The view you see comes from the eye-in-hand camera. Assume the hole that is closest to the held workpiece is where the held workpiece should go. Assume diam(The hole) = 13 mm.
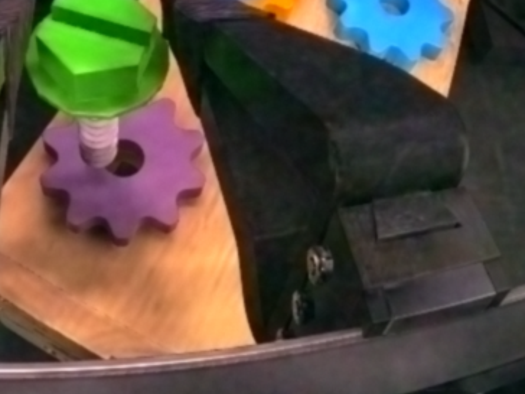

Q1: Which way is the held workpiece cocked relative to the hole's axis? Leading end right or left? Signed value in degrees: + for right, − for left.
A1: 0
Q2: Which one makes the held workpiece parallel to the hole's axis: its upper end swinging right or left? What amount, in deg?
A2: 0°
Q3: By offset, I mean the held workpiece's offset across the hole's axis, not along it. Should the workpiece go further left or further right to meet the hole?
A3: right
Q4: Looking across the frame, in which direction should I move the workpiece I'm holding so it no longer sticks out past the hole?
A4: To the right.
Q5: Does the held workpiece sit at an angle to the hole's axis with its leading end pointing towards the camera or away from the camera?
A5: towards
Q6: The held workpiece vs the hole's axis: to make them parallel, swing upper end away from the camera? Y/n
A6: no
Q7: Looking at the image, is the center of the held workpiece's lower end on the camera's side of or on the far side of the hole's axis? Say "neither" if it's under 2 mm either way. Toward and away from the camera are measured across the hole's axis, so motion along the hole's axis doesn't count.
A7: camera's side
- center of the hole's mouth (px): (123, 157)
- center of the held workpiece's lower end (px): (98, 152)
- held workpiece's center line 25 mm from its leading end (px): (98, 108)
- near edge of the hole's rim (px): (122, 176)
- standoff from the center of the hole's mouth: 14.8 mm
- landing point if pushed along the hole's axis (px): (98, 172)
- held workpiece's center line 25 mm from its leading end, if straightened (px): (97, 111)
